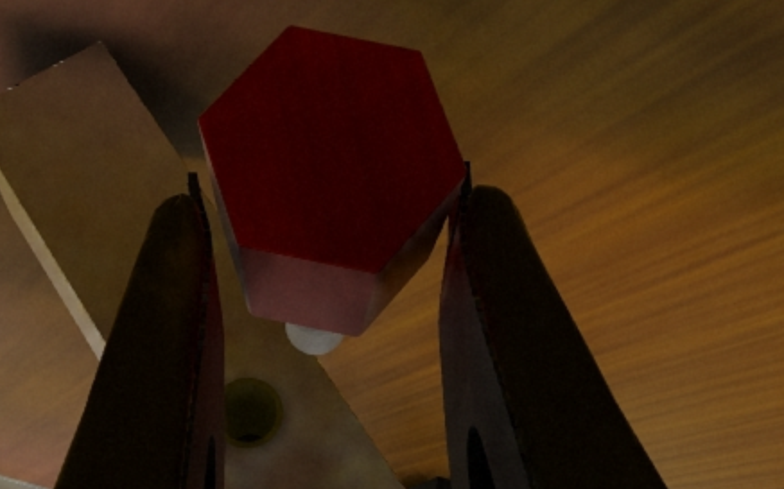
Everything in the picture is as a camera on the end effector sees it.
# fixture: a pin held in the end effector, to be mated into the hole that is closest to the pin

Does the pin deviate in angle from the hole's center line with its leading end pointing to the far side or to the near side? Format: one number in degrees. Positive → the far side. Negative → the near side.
9

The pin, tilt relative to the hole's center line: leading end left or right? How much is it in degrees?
right, 1 deg

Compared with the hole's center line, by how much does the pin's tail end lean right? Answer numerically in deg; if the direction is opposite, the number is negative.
-1

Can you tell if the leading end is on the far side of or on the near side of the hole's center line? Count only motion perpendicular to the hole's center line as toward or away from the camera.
far side

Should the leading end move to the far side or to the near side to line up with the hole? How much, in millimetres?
near side, 6.0 mm

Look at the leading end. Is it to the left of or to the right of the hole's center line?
right

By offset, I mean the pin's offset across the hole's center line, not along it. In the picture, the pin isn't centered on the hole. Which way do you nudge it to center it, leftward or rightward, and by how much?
Leftward, 9.3 mm
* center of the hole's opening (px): (247, 412)
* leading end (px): (315, 326)
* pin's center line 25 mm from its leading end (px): (318, 288)
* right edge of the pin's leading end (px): (345, 326)
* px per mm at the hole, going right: 6.8
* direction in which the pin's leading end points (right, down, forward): [-0.03, 0.32, 0.95]
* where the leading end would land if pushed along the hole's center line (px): (311, 373)
